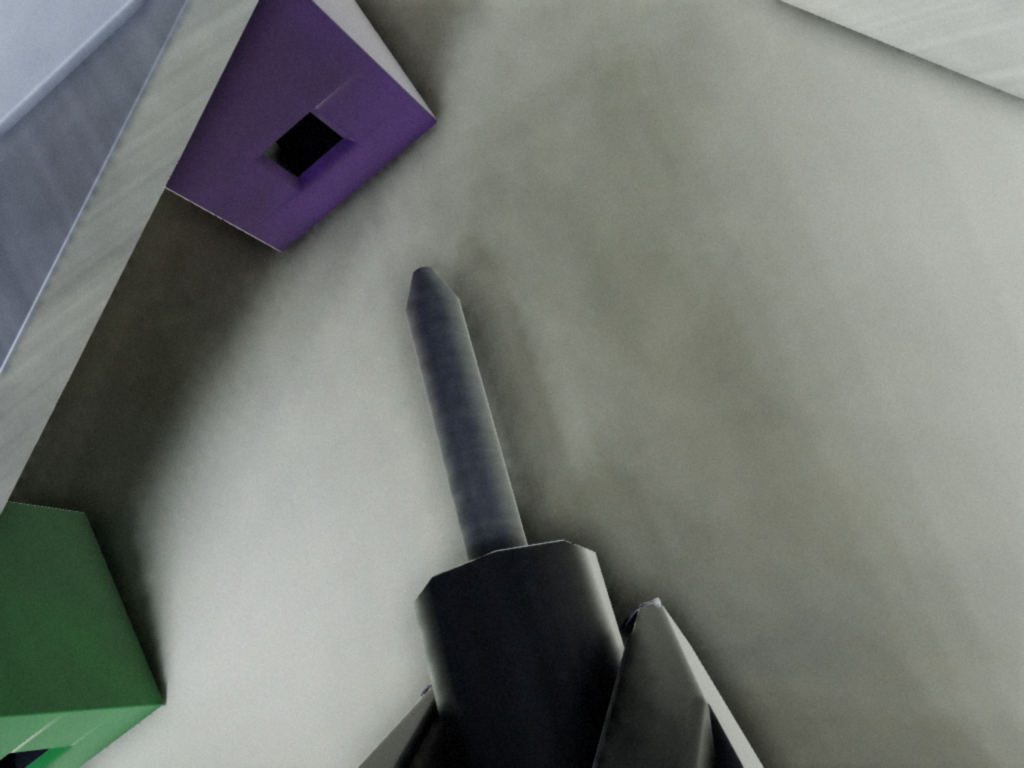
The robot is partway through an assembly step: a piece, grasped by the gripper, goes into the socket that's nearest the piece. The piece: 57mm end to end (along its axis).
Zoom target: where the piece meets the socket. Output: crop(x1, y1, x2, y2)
crop(70, 30, 660, 620)
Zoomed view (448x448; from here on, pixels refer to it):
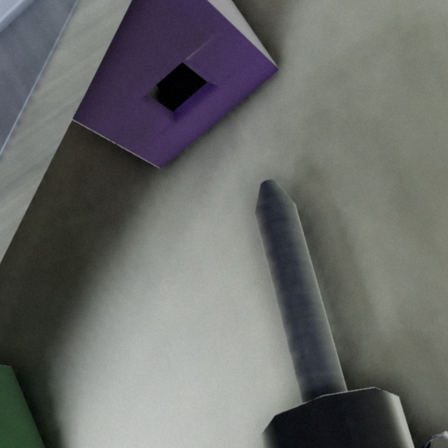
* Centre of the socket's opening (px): (179, 90)
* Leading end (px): (267, 182)
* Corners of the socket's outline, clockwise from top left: (146, 96), (182, 64), (210, 85), (175, 115)
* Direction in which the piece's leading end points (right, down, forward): [-0.26, -0.88, 0.41]
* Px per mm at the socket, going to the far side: 5.1
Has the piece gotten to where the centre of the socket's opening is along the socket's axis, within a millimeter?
No
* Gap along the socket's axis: 18 mm
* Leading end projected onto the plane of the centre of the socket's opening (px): (204, 79)
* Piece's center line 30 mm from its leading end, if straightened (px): (397, 390)
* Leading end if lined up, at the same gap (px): (241, 194)
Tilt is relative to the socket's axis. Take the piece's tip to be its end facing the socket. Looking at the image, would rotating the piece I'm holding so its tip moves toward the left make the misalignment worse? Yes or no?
No
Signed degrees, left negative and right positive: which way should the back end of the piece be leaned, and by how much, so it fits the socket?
+15°
